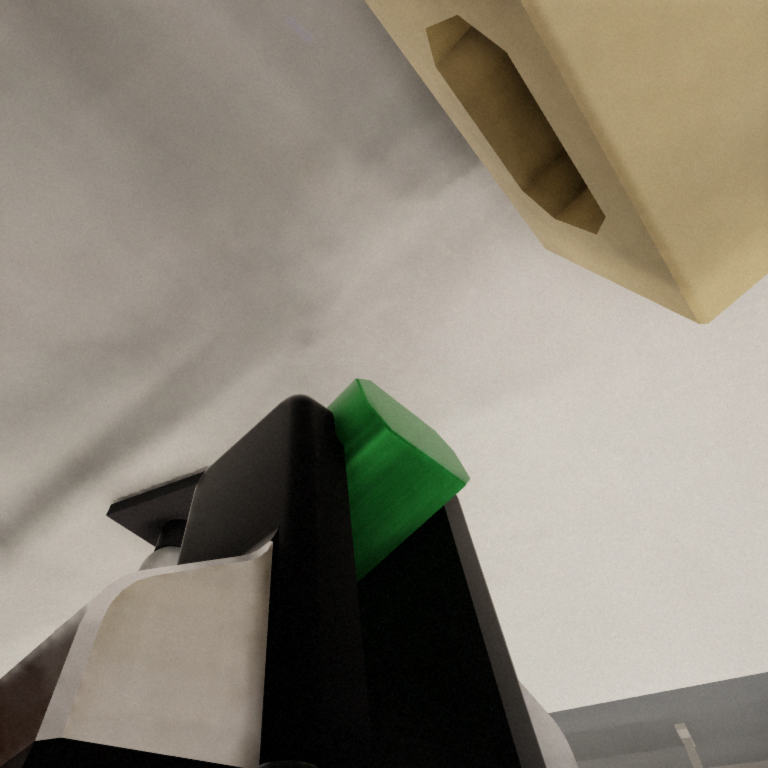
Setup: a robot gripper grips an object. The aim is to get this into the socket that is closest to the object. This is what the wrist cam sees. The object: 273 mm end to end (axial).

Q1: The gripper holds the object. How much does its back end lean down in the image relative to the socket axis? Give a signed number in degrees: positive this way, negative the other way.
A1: 1

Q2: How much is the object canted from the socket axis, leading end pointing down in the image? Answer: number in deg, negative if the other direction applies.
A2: -1

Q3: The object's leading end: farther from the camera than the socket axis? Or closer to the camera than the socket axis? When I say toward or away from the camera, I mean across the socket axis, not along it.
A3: Farther

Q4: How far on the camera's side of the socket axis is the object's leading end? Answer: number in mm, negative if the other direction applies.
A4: -10
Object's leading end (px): [416, 430]
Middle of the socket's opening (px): [516, 137]
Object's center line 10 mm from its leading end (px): [363, 480]
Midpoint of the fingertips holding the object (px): [331, 483]
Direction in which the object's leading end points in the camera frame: [0.69, -0.69, -0.20]
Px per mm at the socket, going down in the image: 10.4
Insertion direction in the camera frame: [0.70, -0.68, -0.20]
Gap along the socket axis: 29 mm
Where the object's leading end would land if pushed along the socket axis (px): [597, 263]
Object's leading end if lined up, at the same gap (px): [311, 348]
